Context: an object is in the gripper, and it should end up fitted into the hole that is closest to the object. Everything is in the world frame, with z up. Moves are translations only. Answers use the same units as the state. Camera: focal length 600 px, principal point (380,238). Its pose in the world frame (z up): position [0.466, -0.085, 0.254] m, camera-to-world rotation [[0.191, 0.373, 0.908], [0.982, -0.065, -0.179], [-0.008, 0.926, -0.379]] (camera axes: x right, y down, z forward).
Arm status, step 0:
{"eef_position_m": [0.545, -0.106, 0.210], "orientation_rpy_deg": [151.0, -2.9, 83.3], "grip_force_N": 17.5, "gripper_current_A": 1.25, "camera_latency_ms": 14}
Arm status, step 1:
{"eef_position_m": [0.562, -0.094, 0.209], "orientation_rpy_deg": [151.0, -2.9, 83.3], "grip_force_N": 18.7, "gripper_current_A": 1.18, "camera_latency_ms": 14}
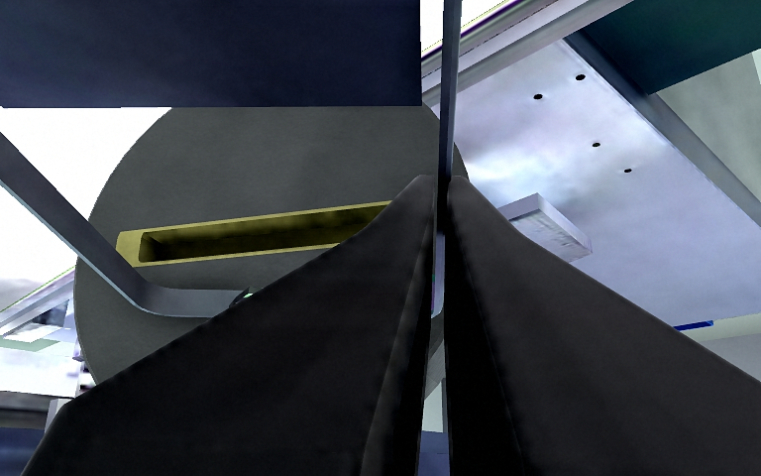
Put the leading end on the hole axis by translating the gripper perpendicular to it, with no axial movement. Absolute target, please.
[0.563, -0.110, 0.184]
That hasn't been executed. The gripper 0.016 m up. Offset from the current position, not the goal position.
[0.000, 0.000, 0.016]
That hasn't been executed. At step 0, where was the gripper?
[0.545, -0.106, 0.210]
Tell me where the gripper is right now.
[0.562, -0.094, 0.209]
